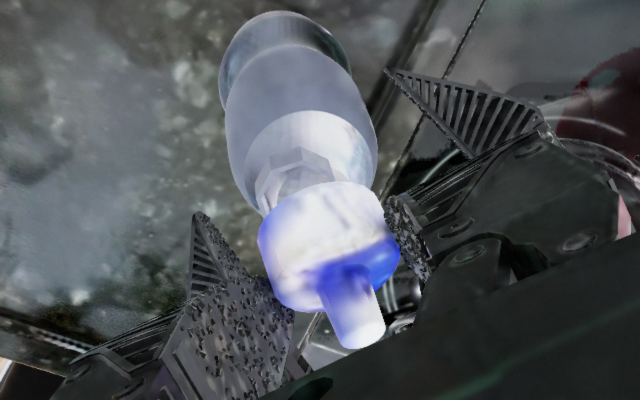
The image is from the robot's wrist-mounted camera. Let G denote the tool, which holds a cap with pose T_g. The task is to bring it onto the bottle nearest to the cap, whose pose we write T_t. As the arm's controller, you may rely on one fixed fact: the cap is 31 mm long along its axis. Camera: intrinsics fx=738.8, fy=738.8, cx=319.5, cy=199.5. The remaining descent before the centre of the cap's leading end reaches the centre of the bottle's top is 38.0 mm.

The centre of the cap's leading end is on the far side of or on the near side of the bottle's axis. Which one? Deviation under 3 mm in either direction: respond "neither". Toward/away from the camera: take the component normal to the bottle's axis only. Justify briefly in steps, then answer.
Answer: Leading end at (318, 224), bottle at (299, 200)
Gap along the axis ≈ 38.0 mm
Pushed straight on, it lands at (304, 168)
Its miss has a component of 31.0 px to the near side
Scale that way ≈ 3.28 px/mm
Offset = 31.0 / 3.28 = 9.5 mm
Answer: Near side
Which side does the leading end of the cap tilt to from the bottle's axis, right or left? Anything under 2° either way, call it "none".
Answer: Left
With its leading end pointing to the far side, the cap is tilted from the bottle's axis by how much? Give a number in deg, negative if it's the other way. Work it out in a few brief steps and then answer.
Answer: If it were straight, the cap would be seen about 25° from end-on
It's seen about 55° from end-on
Its rear end leans 55 - 25 = 30° to the far side, so its leading end points to the near side
Answer: -30
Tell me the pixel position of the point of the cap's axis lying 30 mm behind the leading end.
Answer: (362, 333)
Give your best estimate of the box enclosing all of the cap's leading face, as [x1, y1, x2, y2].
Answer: [256, 179, 379, 263]
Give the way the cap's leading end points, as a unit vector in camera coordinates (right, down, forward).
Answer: [-0.30, -0.74, 0.60]
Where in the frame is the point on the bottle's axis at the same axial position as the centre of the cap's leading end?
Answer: (312, 262)
